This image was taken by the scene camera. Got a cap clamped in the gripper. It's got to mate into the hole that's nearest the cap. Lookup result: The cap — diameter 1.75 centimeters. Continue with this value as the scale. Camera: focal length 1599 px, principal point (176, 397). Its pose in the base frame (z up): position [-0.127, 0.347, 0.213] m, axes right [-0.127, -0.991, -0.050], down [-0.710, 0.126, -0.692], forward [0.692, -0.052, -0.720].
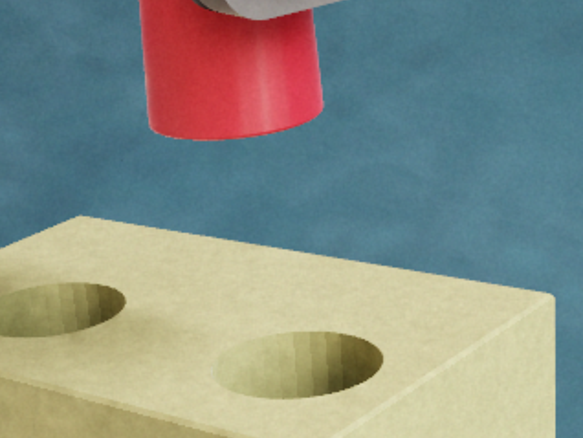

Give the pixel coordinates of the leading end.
(236, 117)

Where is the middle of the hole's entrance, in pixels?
(296, 363)

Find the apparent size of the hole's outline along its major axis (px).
174 px

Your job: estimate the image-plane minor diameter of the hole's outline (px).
67 px

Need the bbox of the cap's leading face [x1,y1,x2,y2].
[149, 94, 322, 141]

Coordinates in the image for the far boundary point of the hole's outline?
(293, 331)

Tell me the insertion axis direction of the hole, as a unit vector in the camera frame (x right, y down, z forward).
[0.10, 0.91, 0.40]

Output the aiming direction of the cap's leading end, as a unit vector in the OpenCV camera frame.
[0.11, 0.91, 0.40]

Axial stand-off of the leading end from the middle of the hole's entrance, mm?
27.4 mm

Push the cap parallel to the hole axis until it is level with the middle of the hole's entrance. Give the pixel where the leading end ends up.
(258, 367)

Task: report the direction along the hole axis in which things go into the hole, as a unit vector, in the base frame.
[-0.38, -0.01, -0.92]

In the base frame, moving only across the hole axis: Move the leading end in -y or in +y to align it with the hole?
-y

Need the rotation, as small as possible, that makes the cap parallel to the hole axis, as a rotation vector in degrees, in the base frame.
[0, 0, 0]

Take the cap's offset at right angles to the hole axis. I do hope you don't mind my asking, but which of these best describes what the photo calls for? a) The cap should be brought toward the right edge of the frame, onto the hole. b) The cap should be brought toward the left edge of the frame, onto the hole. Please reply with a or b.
a

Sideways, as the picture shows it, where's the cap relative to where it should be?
Too far left

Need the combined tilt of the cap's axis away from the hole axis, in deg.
0 degrees
